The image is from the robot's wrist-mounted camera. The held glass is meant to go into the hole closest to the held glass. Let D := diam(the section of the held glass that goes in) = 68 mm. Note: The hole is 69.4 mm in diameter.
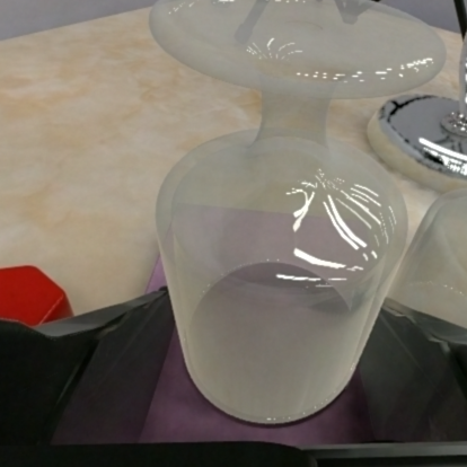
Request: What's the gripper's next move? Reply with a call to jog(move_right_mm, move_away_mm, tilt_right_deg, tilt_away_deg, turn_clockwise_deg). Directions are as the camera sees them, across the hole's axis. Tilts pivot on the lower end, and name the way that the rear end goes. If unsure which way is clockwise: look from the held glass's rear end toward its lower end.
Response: jog(-0.3, -0.2, 3, 1, 0)
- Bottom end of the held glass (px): (274, 327)
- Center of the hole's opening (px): (273, 330)
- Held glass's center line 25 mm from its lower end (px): (278, 289)
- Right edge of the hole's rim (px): (358, 345)
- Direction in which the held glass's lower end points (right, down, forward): [-0.12, 0.76, 0.64]
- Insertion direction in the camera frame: [-0.17, 0.76, 0.63]
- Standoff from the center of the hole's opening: 2.0 mm
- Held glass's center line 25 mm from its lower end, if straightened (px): (282, 288)
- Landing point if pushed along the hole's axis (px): (274, 329)
